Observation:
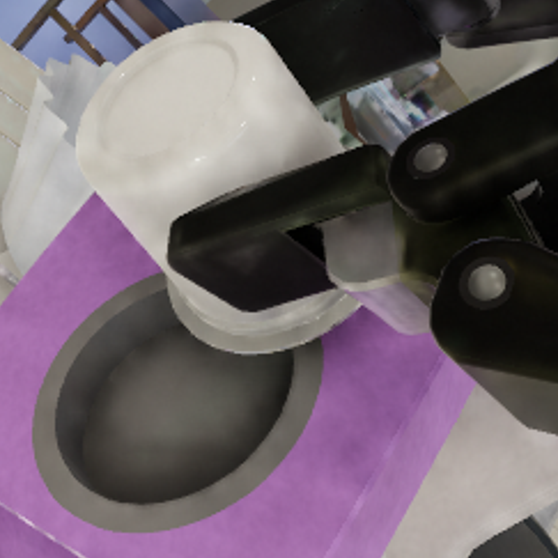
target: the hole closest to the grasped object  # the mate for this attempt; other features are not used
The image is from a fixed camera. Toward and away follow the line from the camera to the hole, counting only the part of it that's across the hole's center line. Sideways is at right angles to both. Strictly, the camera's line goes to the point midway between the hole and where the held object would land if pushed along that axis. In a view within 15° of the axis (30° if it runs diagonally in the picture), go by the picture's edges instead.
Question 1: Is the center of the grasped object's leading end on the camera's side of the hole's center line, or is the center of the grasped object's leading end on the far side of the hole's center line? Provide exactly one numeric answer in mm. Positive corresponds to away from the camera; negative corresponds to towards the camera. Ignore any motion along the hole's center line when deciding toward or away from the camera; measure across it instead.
13

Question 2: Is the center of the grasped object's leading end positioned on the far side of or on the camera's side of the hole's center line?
Far side

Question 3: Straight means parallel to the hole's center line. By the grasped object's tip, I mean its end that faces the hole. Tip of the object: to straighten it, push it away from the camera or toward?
Toward

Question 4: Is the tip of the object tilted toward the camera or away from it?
away

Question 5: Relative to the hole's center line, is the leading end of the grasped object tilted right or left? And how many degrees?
Right, 10°

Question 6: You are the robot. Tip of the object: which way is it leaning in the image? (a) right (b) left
a
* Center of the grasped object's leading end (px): (278, 241)
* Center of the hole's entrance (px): (167, 384)
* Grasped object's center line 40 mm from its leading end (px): (179, 113)
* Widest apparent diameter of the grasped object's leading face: 250 px
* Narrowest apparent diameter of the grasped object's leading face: 187 px
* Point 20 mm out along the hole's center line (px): (121, 322)
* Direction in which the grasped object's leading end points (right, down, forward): [0.35, 0.29, 0.89]
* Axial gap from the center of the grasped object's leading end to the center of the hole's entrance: 6 mm
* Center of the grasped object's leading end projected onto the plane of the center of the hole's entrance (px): (286, 260)
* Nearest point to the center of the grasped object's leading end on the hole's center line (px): (155, 367)
